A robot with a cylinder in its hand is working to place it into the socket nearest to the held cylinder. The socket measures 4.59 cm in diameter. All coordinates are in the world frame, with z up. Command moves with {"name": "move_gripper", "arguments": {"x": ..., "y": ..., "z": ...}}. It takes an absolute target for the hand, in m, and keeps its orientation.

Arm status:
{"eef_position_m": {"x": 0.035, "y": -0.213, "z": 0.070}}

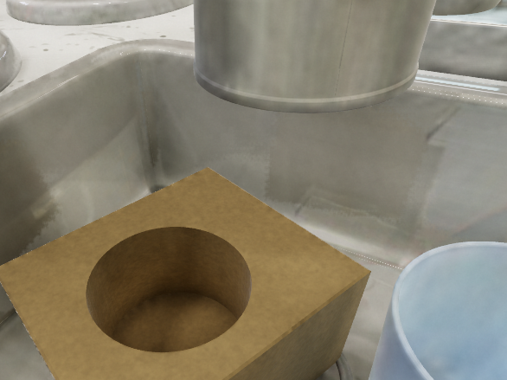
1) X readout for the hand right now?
0.035
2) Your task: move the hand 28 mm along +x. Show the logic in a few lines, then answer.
Now at {"x": 0.035, "y": -0.213, "z": 0.070}
Move by {"x": 0.028, "y": 0.000, "z": 0.000}
x: 0.035 + 0.028 = 0.063
y: -0.213 + 0.000 = -0.213
z: 0.070 + 0.000 = 0.070
So: {"name": "move_gripper", "arguments": {"x": 0.063, "y": -0.213, "z": 0.070}}
